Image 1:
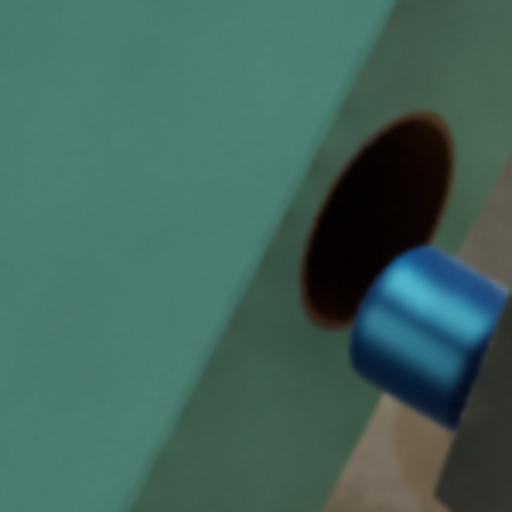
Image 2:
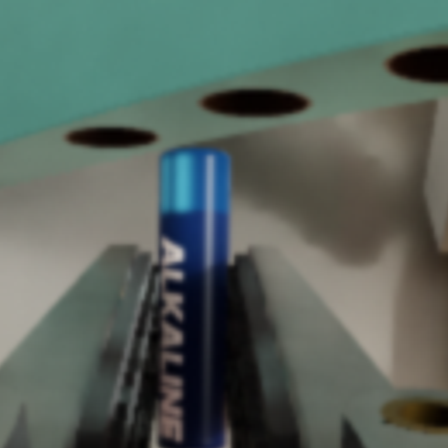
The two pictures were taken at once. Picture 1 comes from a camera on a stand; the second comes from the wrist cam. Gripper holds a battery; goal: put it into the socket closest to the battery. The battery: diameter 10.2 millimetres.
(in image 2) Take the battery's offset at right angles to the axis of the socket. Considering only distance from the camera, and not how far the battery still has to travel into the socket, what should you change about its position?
Move it farther from the camera
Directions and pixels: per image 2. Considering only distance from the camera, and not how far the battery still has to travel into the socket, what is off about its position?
It is too close to the camera
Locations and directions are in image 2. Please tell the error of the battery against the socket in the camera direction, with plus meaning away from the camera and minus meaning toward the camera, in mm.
-3.1 mm
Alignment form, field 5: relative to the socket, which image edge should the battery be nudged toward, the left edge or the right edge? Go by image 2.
Right edge
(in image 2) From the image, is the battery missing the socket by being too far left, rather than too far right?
Yes
